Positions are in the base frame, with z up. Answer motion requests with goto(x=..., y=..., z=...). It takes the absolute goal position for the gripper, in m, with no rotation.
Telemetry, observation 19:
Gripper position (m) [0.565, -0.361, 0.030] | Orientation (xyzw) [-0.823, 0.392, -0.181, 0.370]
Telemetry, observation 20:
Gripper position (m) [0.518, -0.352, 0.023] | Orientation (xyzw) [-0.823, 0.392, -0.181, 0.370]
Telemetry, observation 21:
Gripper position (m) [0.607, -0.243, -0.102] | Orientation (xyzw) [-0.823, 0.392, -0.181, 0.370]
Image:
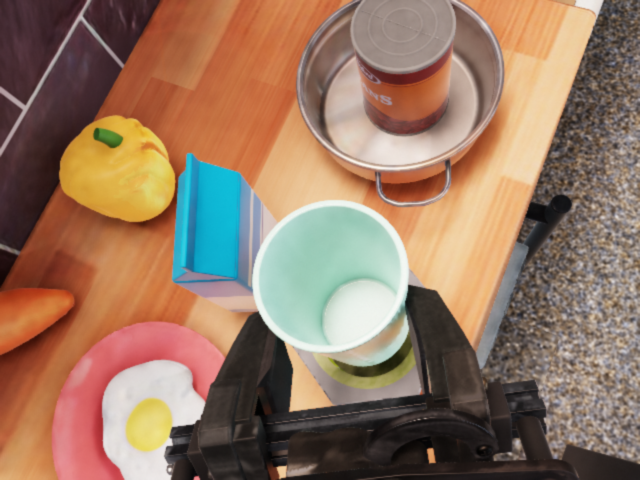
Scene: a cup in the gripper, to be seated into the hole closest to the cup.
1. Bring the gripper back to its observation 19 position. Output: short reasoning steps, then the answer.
Now at [0.607, -0.243, -0.102]
Move by [-0.042, -0.118, 0.132]
x: 0.607 - 0.042 = 0.565
y: -0.243 - 0.118 = -0.361
z: -0.102 + 0.132 = 0.030
So: goto(x=0.565, y=-0.361, z=0.030)
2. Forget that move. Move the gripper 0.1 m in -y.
goto(x=0.607, y=-0.343, z=-0.102)
